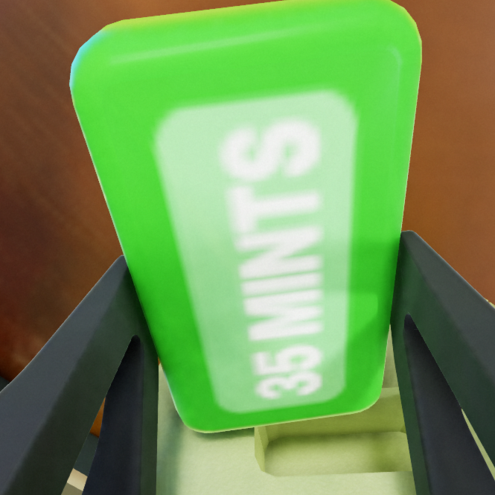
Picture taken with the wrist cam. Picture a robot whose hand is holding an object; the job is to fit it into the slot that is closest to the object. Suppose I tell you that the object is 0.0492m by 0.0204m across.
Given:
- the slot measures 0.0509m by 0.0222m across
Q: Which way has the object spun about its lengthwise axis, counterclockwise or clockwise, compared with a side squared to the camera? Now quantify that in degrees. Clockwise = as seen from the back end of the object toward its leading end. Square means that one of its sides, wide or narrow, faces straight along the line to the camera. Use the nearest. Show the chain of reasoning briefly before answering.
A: Across its leading end, its midline runs from x=195, y=411 to x=362, y=389
Square to the camera, that would run from x=196, y=408 to x=362, y=392
So it's rolled about 3° counterclockwise
Final answer: 3° counterclockwise
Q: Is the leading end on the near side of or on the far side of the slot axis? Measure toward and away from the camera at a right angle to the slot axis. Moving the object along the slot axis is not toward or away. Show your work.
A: Leading end at x=279, y=400, slot at x=353, y=429
Gap along the axis ≈ 4.9 mm
Pushed straight in, it lands at x=280, y=407
Its miss has a component of 14.9 px to the far side
Scale that way ≈ 3.64 px/mm
Offset = 14.9 / 3.64 = 4.1 mm
Final answer: Far side
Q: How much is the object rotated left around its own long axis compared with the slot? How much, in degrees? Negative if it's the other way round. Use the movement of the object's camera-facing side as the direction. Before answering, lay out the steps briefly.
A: Across its leading end, its midline runs from x=195, y=411 to x=362, y=389
Matched to the slot, that would run from x=196, y=405 to x=363, y=395
So it's rolled about 6° right
Final answer: -6
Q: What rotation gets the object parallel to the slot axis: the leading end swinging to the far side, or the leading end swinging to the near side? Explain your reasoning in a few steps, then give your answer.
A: If it were straight, the object would be seen about 23° from end-on
It's seen about 42° from end-on
Its back end leans 42 - 23 = 19° to the far side, so its leading end points to the near side
Final answer: Far side
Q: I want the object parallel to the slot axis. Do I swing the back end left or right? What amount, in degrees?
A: 4° right
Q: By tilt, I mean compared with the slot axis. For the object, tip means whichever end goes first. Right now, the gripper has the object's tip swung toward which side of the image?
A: Right
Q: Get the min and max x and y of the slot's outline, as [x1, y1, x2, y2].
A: [253, 384, 465, 477]
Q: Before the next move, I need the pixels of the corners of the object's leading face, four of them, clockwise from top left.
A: x=196, y=387, x=353, y=366, x=371, y=415, x=195, y=439
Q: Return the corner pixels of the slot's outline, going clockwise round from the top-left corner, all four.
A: x=253, y=394, x=445, y=384, x=465, y=468, x=255, y=477
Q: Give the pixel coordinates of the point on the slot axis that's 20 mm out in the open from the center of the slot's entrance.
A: x=363, y=399
